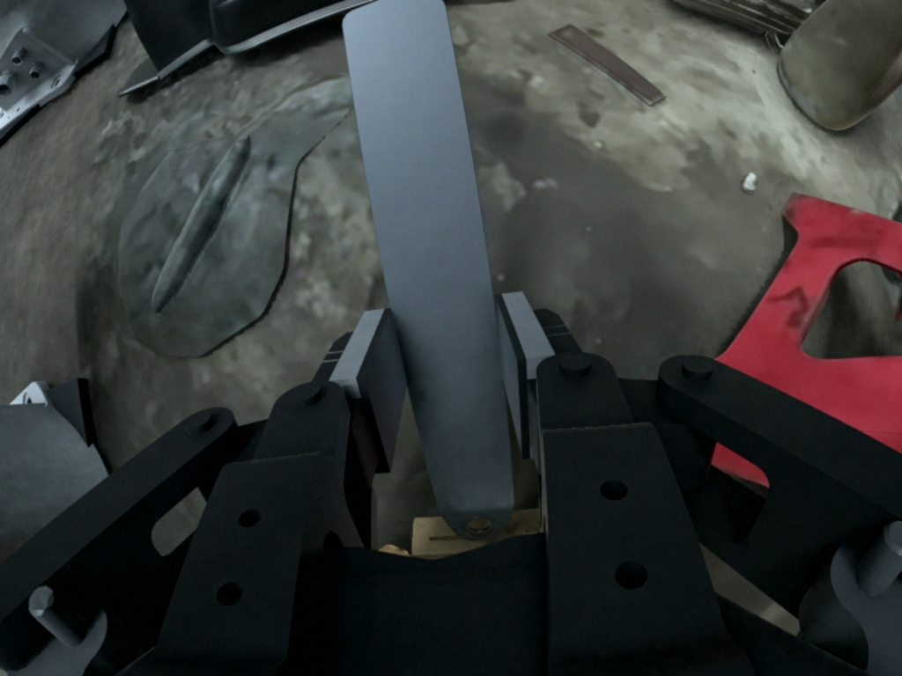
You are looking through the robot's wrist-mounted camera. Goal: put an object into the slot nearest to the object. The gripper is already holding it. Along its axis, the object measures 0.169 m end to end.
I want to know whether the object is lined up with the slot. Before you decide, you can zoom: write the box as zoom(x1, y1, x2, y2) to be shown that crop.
zoom(360, 330, 600, 570)
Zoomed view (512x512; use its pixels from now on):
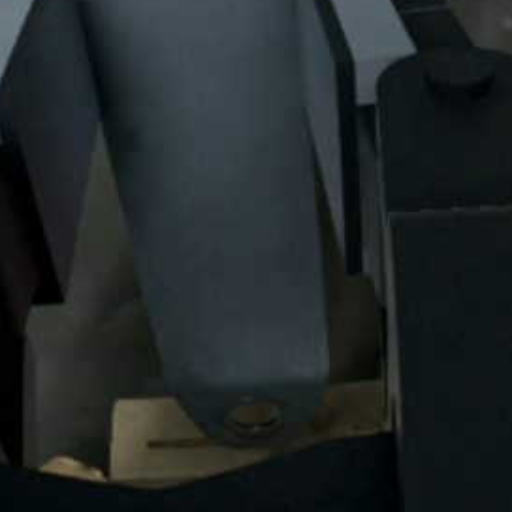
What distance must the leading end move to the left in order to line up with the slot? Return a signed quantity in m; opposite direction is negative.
0.009
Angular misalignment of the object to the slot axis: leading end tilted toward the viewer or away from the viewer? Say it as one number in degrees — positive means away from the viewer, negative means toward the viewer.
0
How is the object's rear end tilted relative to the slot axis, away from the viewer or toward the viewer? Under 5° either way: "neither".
neither
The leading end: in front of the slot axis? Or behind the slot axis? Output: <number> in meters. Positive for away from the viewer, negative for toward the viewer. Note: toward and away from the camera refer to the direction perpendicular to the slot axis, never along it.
-0.003
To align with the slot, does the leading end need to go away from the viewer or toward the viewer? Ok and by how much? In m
Away, 0.003 m
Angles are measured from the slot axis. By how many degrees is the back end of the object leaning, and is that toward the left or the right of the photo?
3°, toward the left.
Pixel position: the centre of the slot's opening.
[209, 442]
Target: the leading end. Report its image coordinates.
[260, 447]
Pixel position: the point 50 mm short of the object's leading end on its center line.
[227, 252]
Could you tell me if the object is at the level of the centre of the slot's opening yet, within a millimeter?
Yes
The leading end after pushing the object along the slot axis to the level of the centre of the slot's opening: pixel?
[260, 449]
